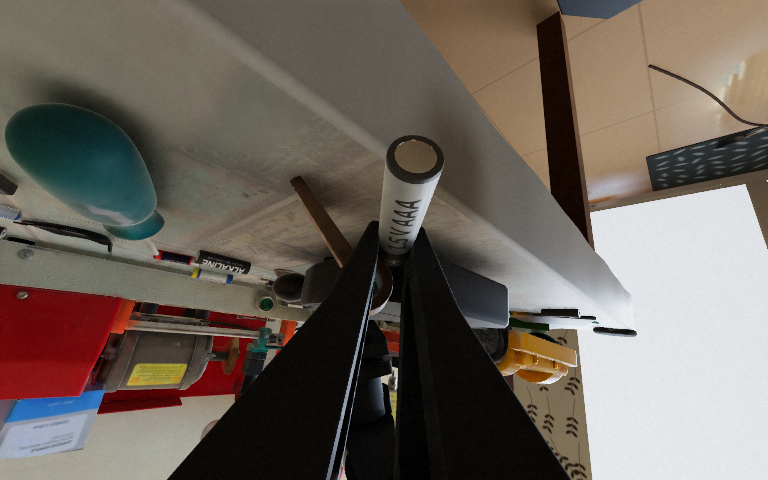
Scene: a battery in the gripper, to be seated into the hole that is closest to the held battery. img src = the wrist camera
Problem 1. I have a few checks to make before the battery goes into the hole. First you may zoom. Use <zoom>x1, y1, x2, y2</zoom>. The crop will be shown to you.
<zoom>320, 170, 460, 310</zoom>
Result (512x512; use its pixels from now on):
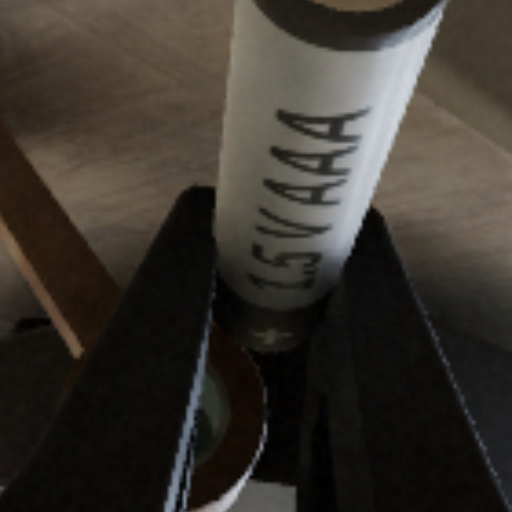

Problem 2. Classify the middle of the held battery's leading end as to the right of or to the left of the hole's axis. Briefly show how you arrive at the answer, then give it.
Leading end at [265, 303], hole at [164, 410]
Gap along the axis ≈ 20.1 mm
Pushed straight in, it lands at [250, 355]
Its miss has a component of 85.7 px to the right
Scale that way ≈ 9.67 px/mm
Offset = 85.7 / 9.67 = 8.9 mm
So: Right

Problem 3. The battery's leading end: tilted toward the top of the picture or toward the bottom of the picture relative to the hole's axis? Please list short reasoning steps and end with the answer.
Leading end at [265, 303]
30 mm back along its center line: [311, 111]
If it were straight, that would be at [307, 163]
The difference has a component of 53.2 px toward the top of the picture
At about 15.41 px/mm, that's 53.2 / 15.41 = 3.5 mm
Its back end leans asin(3.5 / 30) = 7° that way, so its leading end points toward the bottom of the picture
So: Down

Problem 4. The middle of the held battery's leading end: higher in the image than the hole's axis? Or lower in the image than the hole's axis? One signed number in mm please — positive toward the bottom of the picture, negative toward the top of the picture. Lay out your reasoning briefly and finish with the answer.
Leading end at [265, 303], hole at [164, 410]
Gap along the axis ≈ 20.1 mm
Pushed straight in, it lands at [250, 355]
Its miss has a component of 55.3 px toward the top of the picture
Scale that way ≈ 9.54 px/mm
Offset = 55.3 / 9.54 = 5.8 mm
So: -5.8

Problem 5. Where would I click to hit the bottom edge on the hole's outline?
[163, 467]

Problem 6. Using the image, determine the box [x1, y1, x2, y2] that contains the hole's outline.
[107, 354, 220, 467]

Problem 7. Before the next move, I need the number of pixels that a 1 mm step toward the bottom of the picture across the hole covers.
9.7

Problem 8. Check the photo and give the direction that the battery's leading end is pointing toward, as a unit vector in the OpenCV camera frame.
[-0.06, 0.42, 0.90]

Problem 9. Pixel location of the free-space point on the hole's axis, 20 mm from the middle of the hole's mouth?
[161, 368]

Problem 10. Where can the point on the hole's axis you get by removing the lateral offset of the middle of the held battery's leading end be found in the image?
[161, 368]
